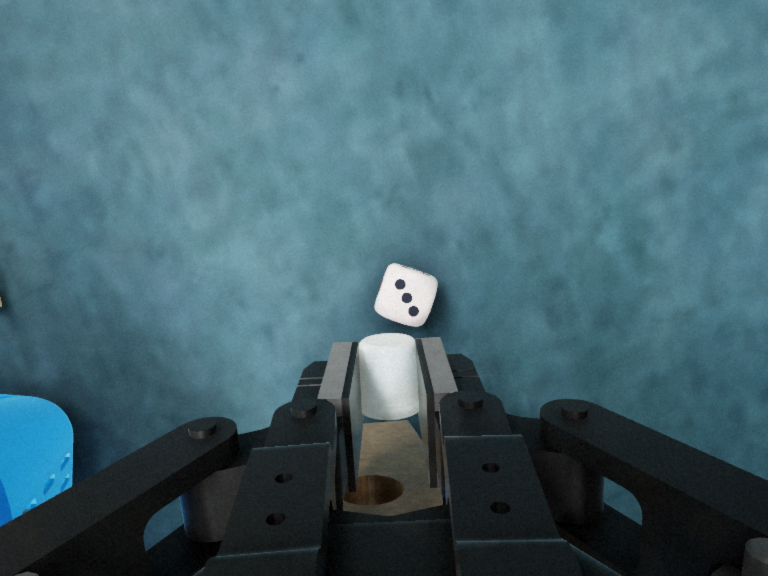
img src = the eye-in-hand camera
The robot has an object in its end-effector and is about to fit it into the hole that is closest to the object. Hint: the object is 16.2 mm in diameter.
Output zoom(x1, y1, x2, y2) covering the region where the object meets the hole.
zoom(260, 286, 550, 576)
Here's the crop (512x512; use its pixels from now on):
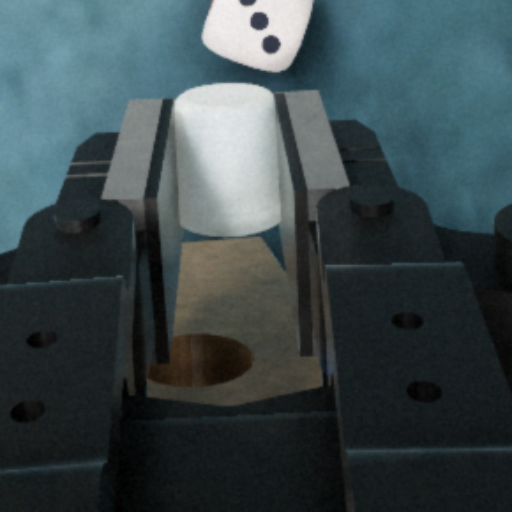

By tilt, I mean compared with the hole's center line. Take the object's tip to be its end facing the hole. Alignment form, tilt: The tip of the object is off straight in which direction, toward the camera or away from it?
The tip is off straight by 5° away from the camera.

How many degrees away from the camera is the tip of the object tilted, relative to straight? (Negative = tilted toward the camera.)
5°

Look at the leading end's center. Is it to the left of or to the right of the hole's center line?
right

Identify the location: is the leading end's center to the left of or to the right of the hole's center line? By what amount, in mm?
6.0 mm right

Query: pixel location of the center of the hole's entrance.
[194, 359]

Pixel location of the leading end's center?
[230, 215]

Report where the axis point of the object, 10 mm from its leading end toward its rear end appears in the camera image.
[227, 151]

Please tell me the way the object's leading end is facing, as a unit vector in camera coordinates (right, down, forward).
[0.05, 0.98, 0.18]

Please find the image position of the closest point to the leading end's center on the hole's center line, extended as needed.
[190, 216]

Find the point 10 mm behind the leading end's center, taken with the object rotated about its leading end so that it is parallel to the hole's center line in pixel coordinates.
[229, 149]

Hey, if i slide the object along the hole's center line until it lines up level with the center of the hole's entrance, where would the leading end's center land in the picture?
[233, 358]
